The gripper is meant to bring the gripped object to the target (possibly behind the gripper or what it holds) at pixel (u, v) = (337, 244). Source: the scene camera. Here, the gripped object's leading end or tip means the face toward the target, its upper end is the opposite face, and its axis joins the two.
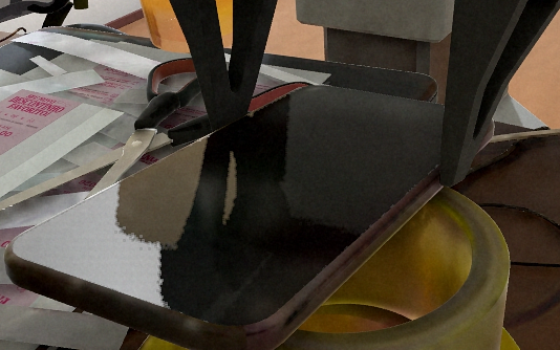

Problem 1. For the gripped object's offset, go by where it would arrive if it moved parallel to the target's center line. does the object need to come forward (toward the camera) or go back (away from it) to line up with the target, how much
forward, 13.5 mm
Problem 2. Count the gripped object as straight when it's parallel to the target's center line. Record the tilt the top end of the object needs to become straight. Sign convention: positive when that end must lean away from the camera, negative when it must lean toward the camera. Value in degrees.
-6°
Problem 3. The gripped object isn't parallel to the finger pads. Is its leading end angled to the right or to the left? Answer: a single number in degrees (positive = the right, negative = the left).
0
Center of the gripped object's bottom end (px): [293, 192]
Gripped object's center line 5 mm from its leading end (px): [293, 177]
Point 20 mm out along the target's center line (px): [335, 185]
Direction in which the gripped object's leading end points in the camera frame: [0.00, 0.93, 0.37]
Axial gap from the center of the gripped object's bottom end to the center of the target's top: 10.1 mm
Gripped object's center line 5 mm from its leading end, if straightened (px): [292, 177]
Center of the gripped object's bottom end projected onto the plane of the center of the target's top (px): [295, 220]
